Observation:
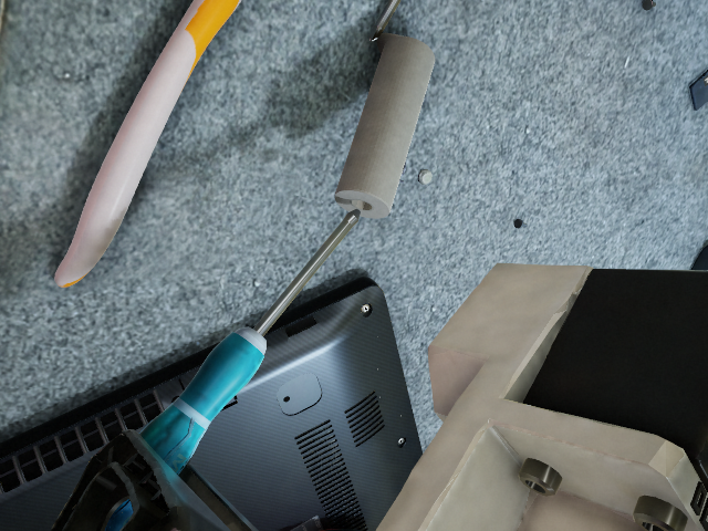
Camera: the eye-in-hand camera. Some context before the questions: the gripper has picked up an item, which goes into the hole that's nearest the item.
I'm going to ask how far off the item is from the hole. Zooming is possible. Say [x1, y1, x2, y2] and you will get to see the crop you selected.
[280, 190, 400, 310]
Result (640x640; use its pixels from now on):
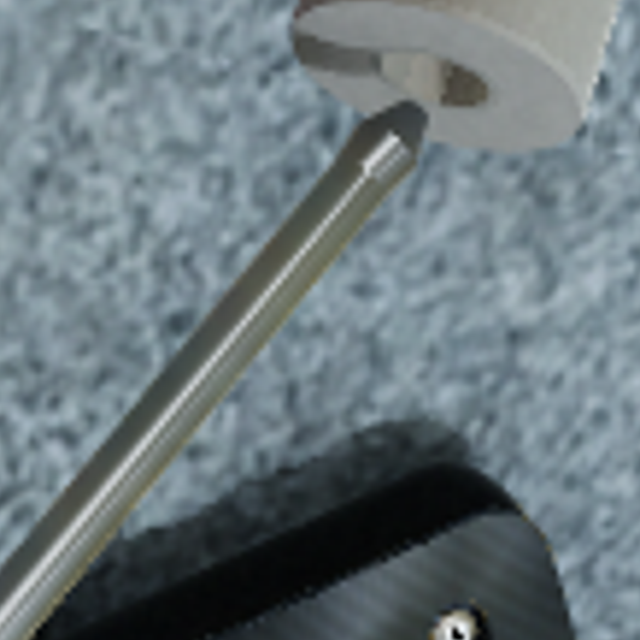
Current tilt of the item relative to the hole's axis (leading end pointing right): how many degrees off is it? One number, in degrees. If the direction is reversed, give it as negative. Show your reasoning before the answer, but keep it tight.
Leading end at (415, 109)
30 mm back along its center line: (119, 488)
If it were straight, that would be at (270, 571)
The difference has a component of 169.1 px left
At about 17.4 px/mm, that's 169.1 / 17.4 = 9.7 mm
Its rear end leans asin(9.7 / 30) = 19° that way, so its leading end points right
So: 19
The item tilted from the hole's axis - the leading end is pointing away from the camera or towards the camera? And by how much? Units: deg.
2 deg away
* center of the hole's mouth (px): (435, 79)
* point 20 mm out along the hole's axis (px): (341, 378)
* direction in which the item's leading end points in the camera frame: [0.57, -0.75, 0.34]
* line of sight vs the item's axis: 66 deg
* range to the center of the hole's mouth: 19.4 cm
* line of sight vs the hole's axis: 66 deg
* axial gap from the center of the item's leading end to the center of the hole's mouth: 2.4 mm
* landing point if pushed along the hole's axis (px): (426, 74)
